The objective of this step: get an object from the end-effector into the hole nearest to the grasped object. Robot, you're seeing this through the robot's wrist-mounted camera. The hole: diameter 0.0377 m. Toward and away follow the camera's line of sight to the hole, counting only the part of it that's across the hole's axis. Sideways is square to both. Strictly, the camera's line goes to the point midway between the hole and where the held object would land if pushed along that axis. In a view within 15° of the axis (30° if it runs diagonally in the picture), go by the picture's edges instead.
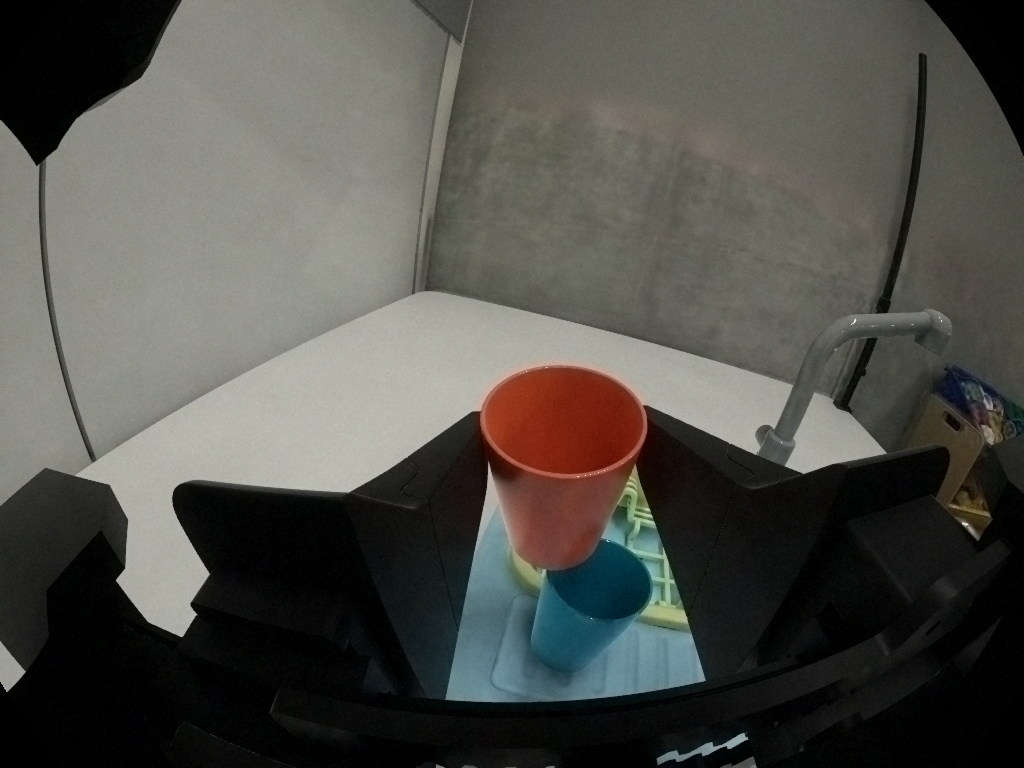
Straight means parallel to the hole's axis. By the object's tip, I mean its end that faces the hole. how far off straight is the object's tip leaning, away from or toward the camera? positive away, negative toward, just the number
+15°

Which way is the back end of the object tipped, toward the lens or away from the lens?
Toward the lens

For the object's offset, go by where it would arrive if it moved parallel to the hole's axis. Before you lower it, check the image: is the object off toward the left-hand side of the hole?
Yes

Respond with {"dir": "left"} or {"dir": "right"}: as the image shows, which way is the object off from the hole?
{"dir": "left"}

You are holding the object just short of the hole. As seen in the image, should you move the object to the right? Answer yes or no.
Yes

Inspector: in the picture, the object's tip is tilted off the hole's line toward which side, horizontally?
Right

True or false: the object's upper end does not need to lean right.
false
